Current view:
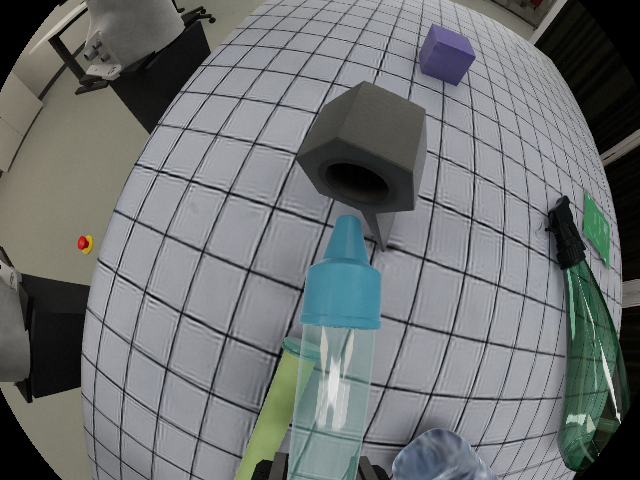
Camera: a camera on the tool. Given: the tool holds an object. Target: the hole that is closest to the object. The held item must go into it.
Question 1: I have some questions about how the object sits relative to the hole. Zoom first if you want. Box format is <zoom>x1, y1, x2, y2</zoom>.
<zoom>200, 80, 490, 370</zoom>
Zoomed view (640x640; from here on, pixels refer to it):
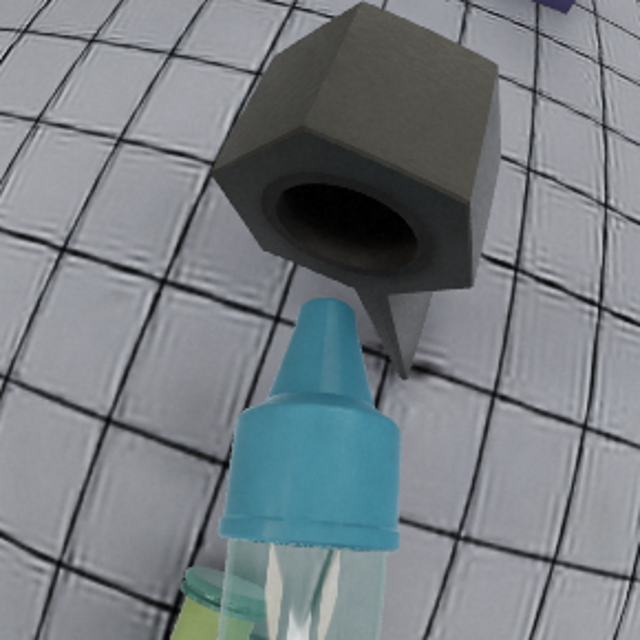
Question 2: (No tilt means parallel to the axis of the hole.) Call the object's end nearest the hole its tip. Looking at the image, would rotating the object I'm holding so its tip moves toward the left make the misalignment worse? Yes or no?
Yes
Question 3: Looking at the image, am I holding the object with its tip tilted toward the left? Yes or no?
Yes
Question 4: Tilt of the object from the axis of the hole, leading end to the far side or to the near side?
far side
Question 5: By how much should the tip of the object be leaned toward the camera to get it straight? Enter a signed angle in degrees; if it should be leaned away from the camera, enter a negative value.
7°
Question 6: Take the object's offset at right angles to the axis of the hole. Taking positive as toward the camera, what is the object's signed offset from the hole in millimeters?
-17.5 mm
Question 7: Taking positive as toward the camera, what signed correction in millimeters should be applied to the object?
+17.5 mm
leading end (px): (327, 308)
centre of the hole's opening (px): (345, 230)
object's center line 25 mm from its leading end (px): (318, 426)
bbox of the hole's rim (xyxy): [275, 183, 417, 269]
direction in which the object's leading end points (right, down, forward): [0.11, -0.93, 0.36]
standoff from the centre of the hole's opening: 9.0 mm
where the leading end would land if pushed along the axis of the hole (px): (340, 271)
